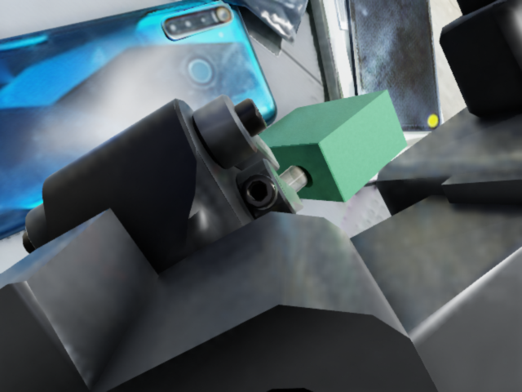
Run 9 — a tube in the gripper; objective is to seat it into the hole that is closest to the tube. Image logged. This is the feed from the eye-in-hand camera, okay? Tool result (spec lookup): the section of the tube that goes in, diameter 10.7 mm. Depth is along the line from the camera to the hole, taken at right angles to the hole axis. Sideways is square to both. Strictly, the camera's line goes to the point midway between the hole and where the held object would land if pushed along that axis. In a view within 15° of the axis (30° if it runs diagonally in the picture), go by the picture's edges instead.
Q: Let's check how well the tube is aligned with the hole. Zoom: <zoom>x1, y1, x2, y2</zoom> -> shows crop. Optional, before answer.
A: <zoom>240, 130, 340, 230</zoom>
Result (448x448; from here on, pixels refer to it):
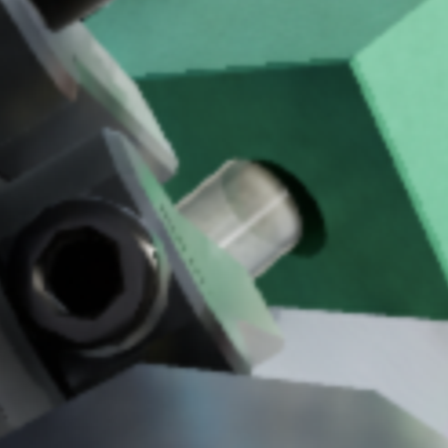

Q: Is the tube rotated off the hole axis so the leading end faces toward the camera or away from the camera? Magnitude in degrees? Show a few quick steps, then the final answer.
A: Leading end at x=260, y=203
10 mm back along its center line: x=195, y=258
If it were straight, that would be at x=194, y=257
The difference has a component of 0.1 px toward the camera
At about 4.94 px/mm, that's 0.1 / 4.94 = 0.0 mm
Its back end leans asin(0.0 / 10) = 0° that way
Answer: 0°

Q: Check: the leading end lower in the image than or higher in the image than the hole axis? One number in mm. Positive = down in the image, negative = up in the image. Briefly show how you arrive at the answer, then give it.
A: Leading end at x=260, y=203, hole at x=281, y=208
Gap along the axis ≈ 2.9 mm
Pushed straight in, it lands at x=279, y=188
Its miss has a component of 17.2 px up in the image
Scale that way ≈ 9.7 px/mm
Offset = 17.2 / 9.7 = 1.8 mm
Answer: -1.8

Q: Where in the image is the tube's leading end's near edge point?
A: x=283, y=185

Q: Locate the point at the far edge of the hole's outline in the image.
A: x=257, y=227

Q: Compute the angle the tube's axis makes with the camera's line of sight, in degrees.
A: 58

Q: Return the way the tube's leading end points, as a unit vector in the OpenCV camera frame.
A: [0.69, -0.57, 0.45]
